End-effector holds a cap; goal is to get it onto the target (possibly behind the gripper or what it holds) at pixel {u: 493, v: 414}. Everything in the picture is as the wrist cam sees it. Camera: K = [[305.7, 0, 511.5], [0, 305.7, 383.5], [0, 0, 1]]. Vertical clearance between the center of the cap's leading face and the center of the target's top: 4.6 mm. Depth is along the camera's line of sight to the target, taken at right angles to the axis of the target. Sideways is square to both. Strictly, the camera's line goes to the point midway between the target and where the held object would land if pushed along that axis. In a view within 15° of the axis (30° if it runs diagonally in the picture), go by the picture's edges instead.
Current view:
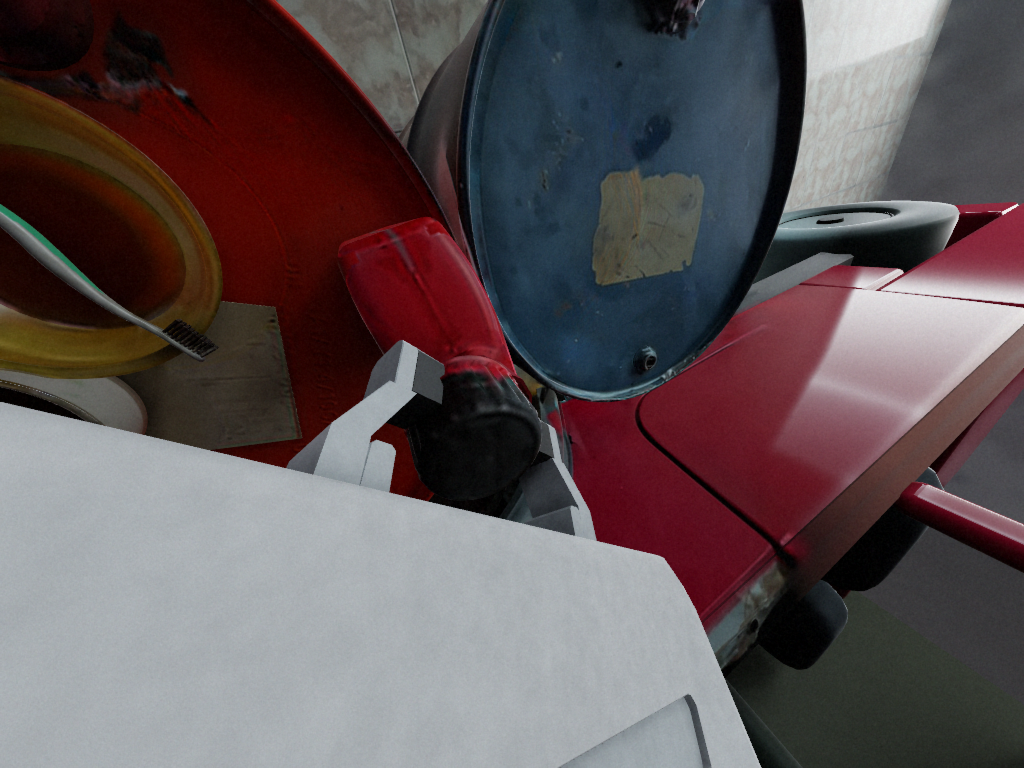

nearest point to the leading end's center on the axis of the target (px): [497, 419]
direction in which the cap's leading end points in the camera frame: [-0.39, -0.48, 0.79]
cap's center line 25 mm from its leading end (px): [484, 452]
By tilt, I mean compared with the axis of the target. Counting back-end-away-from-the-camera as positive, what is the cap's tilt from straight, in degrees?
3 degrees
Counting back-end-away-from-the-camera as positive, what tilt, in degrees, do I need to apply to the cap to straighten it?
-3 degrees
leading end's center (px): [463, 409]
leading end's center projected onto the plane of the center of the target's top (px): [459, 404]
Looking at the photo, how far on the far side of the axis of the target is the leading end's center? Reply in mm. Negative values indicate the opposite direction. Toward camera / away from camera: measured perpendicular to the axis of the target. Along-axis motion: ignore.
-14.7
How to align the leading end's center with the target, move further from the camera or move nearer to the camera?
further
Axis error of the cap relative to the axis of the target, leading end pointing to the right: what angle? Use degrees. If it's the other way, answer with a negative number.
+6
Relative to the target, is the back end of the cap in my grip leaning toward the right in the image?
No
